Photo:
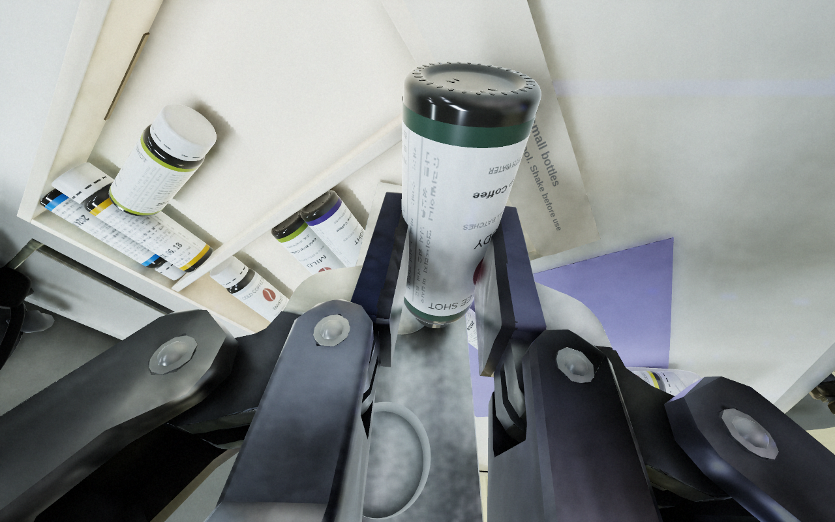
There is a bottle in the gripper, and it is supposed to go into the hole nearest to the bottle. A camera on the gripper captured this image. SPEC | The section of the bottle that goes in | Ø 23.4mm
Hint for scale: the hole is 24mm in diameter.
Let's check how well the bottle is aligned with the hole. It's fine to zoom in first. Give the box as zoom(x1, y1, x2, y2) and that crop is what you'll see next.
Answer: zoom(320, 20, 720, 420)
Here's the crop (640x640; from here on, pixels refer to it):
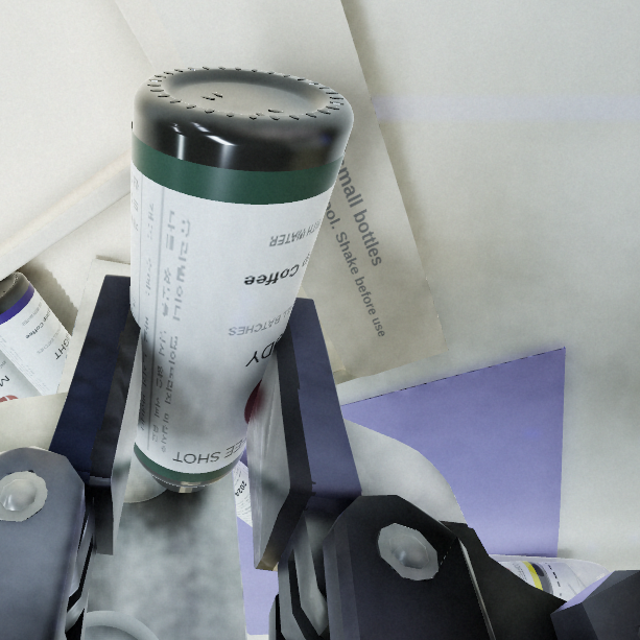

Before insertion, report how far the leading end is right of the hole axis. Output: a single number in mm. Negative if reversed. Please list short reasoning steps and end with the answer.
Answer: Leading end at (182, 460), hole at (127, 453)
Gap along the axis ≈ 3.1 mm
Pushed straight in, it lands at (179, 467)
Its miss has a component of 54.2 px right
Scale that way ≈ 4.4 px/mm
Offset = 54.2 / 4.4 = 12.3 mm
So: +12.3

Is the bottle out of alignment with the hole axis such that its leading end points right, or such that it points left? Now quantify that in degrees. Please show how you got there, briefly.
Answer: Leading end at (182, 460)
50 mm back along its center line: (216, 259)
If it were straight, that would be at (259, 266)
The difference has a component of 43.7 px left
At about 7.24 px/mm, that's 43.7 / 7.24 = 6.0 mm
Its back end leans asin(6.0 / 50) = 7° that way, so its leading end points right
So: Right, 7 degrees

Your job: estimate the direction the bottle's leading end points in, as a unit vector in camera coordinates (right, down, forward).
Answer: [-0.05, 0.68, 0.73]

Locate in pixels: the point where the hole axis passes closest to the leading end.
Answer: (129, 446)

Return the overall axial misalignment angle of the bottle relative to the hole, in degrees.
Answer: 7 degrees
